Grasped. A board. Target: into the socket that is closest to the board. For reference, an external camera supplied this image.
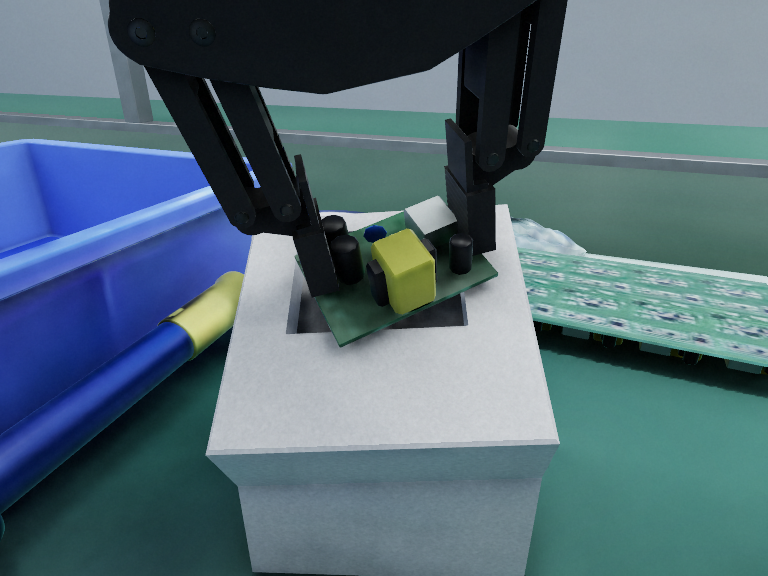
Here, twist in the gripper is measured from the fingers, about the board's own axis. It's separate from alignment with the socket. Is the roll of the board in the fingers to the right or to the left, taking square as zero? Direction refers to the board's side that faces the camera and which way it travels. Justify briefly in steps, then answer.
Across its leading end, its midline runs from (315, 300) to (464, 236)
Square in the fingers, that would run from (311, 287) to (471, 246)
So it's rolled about 11° to the right
So: Right
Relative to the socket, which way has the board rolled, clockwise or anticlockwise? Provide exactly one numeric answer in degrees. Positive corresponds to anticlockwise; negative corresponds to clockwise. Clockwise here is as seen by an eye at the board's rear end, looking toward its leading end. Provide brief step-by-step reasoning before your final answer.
Across its leading end, its midline runs from (315, 300) to (464, 236)
Matched to the socket, that would run from (310, 272) to (476, 261)
So it's rolled about 25° anticlockwise
So: 25
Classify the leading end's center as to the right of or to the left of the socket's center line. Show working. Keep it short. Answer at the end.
Leading end at (392, 267), socket at (376, 275)
Gap along the axis ≈ 2.5 mm
Pushed straight in, it lands at (393, 272)
Its miss has a component of 17.0 px to the right
Scale that way ≈ 3.42 px/mm
Offset = 17.0 / 3.42 = 5.0 mm
So: Right
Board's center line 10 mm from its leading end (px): (389, 243)
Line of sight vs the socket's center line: 39 deg
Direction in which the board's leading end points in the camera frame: [0.10, 0.62, 0.78]
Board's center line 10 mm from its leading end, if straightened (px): (390, 243)
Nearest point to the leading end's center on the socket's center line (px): (375, 270)
